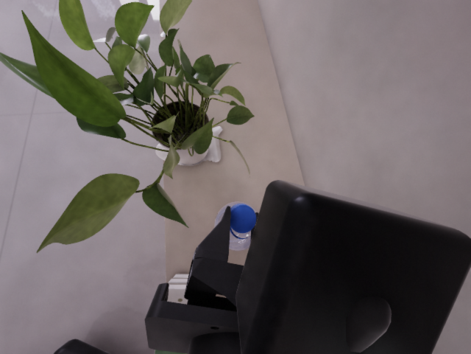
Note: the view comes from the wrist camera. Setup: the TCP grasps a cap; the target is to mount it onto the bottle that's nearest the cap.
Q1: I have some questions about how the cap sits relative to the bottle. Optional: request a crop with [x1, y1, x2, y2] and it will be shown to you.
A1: [190, 150, 290, 250]
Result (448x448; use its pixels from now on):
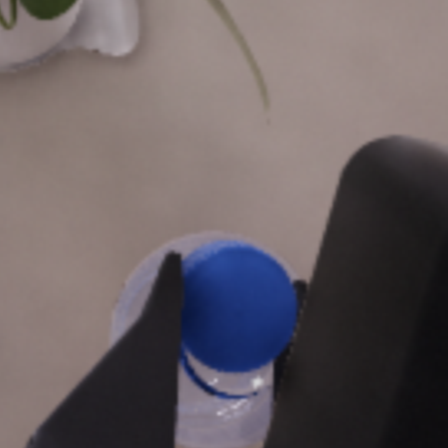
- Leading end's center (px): [227, 302]
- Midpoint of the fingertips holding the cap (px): [230, 283]
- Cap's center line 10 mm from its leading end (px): [235, 307]
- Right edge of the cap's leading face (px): [286, 301]
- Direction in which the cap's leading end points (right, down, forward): [-0.16, 0.11, 0.98]

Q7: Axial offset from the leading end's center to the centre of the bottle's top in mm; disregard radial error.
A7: Hard to tell from nearly end-on: about 0 to 16 mm. A look from the side would help.
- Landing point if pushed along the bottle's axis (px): [223, 302]

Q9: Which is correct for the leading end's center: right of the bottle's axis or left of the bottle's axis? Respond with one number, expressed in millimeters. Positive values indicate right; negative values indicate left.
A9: -3.9

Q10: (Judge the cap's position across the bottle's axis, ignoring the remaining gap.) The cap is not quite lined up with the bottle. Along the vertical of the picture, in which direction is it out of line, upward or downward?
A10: Upward

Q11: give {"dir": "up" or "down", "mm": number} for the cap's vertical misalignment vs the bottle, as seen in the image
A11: {"dir": "up", "mm": 8.9}

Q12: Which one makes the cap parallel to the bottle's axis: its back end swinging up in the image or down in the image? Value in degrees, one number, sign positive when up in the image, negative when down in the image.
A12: 9

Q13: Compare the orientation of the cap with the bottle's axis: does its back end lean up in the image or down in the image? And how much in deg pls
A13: 9° down
